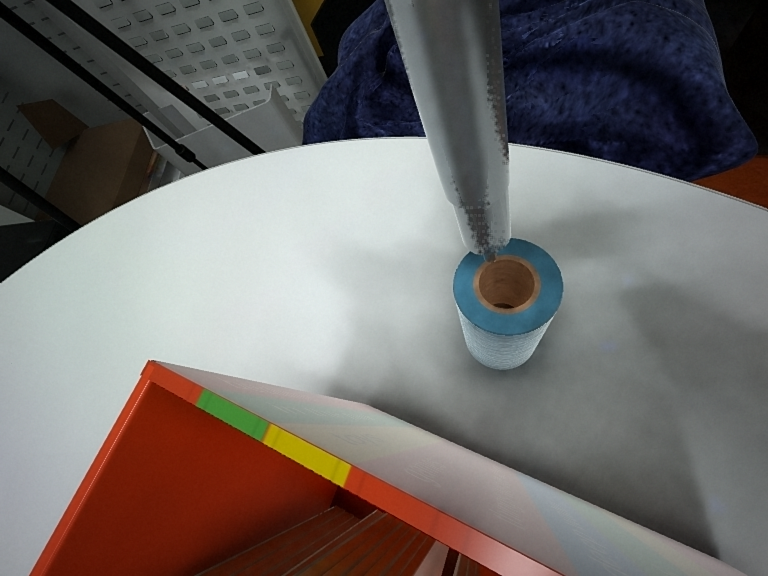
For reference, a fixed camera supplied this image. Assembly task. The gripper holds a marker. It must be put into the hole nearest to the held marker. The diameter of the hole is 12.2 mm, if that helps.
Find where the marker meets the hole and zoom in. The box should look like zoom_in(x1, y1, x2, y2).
zoom_in(380, 80, 640, 340)
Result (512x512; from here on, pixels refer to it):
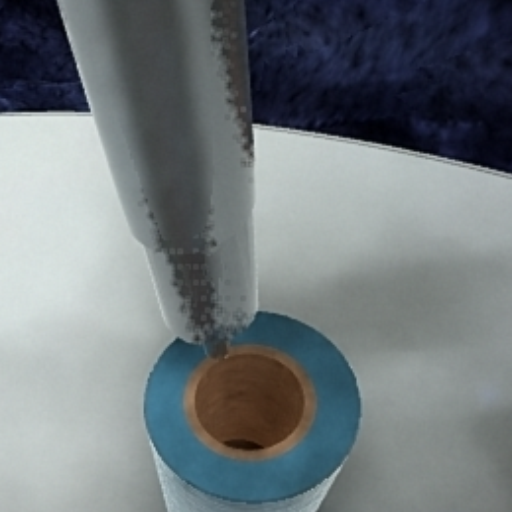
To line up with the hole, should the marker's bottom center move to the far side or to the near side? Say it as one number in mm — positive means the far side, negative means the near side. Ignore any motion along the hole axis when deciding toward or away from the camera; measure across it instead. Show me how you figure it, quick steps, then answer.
Bottom at (217, 353), hole at (248, 400)
Gap along the axis ≈ 5.7 mm
Pushed straight in, it lands at (217, 374)
Its miss has a component of 25.0 px to the far side
Scale that way ≈ 7.78 px/mm
Offset = 25.0 / 7.78 = 3.2 mm
=> -3.2
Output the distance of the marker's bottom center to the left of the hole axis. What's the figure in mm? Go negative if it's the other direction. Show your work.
Bottom at (217, 353), hole at (248, 400)
Gap along the axis ≈ 5.7 mm
Pushed straight in, it lands at (217, 374)
Its miss has a component of 32.4 px left
Scale that way ≈ 8.85 px/mm
Offset = 32.4 / 8.85 = 3.7 mm
=> 3.7
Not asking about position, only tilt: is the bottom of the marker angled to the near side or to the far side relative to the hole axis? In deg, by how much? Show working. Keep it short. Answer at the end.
If it were straight, the marker would be seen about 25° from end-on
It's seen about 28° from end-on
Its back end leans 28 - 25 = 3° to the far side, so its bottom points to the near side
=> near side, 3°
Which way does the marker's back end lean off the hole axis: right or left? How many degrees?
left, 5°
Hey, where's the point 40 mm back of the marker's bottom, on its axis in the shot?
(163, 62)
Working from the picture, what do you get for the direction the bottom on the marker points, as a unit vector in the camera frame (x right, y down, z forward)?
[0.34, 0.40, 0.85]
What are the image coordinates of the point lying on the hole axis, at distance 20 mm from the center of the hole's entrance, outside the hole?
(258, 319)
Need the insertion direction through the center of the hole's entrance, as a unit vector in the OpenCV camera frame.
[0.26, 0.36, 0.90]
